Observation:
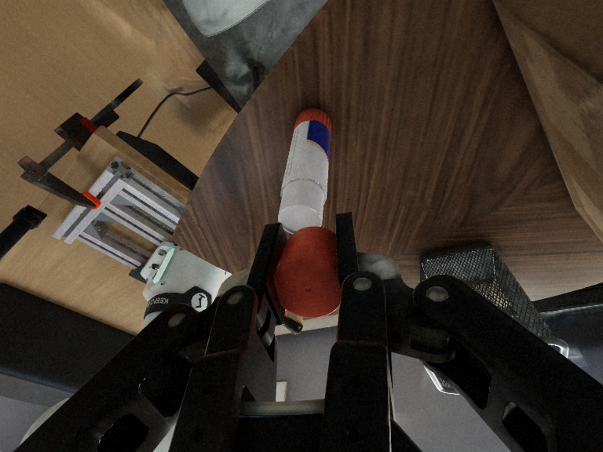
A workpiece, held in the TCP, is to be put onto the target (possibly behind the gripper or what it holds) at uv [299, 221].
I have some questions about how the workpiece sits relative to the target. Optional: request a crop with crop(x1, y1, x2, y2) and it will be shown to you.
crop(190, 140, 440, 390)
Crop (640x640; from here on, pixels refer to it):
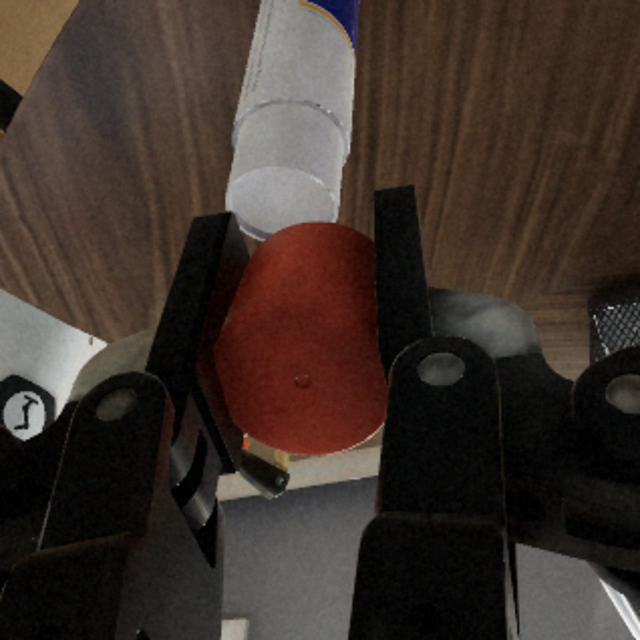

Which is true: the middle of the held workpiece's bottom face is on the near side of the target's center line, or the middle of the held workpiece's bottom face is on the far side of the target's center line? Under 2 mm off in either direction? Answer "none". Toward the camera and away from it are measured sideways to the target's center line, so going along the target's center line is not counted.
Near side

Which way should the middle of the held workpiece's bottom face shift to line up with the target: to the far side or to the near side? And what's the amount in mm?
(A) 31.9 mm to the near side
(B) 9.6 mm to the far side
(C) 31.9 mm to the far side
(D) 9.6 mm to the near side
B

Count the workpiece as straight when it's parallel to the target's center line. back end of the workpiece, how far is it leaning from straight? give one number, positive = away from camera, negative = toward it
-24°
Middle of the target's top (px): (281, 208)
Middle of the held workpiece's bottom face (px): (321, 293)
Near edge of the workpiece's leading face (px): (332, 222)
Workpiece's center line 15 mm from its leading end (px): (311, 340)
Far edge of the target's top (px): (278, 245)
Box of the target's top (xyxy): [225, 166, 338, 245]
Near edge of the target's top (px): (284, 166)
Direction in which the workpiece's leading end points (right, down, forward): [0.14, -0.39, 0.91]
